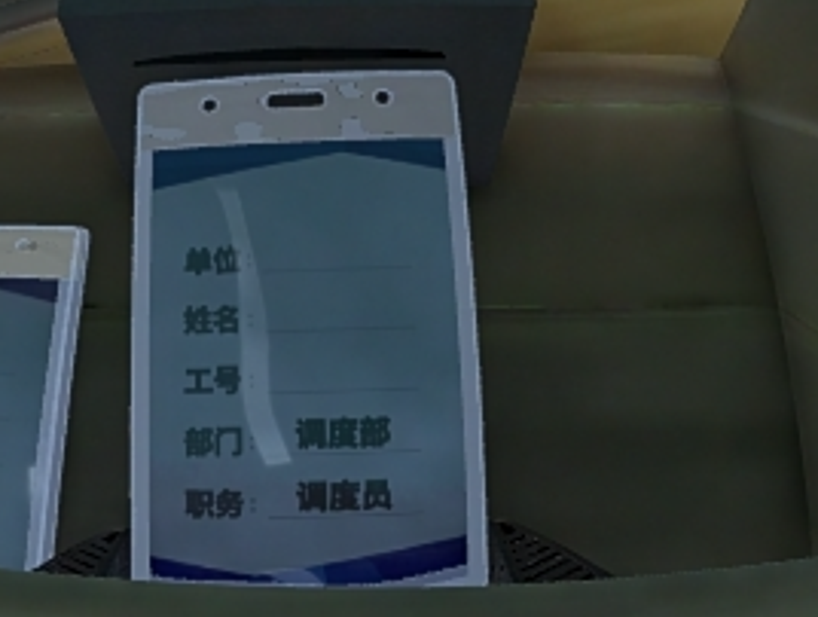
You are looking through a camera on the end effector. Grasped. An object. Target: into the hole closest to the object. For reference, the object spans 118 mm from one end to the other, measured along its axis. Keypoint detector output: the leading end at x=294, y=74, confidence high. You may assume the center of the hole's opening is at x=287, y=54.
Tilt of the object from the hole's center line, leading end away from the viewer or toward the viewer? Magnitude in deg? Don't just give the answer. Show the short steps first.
If it were straight, the object would be seen about 52° from end-on
It's seen about 63° from end-on
Its tail end leans 63 - 52 = 11° away from the viewer, so its leading end points toward the viewer
=> 11° toward

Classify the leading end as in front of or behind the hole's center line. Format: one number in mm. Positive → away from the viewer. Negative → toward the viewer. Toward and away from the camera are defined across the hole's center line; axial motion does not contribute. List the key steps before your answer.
Leading end at x=294, y=74, hole at x=287, y=54
Gap along the axis ≈ 6.4 mm
Pushed straight in, it lands at x=295, y=53
Its miss has a component of 0.8 px toward the viewer
Scale that way ≈ 2.64 px/mm
Offset = 0.8 / 2.64 = 0.3 mm
=> -0.3

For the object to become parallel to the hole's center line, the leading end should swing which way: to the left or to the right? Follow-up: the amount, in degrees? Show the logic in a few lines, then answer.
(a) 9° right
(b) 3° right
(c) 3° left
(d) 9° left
Leading end at x=294, y=74
50 mm back along its center line: x=301, y=284
If it were straight, that would be at x=291, y=269
The difference has a component of 11.0 px to the right
At about 4.76 px/mm, that's 11.0 / 4.76 = 2.3 mm
Its tail end leans asin(2.3 / 50) = 3° that way, so its leading end points to the left
=> b
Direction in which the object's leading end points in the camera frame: [-0.02, -0.96, 0.27]
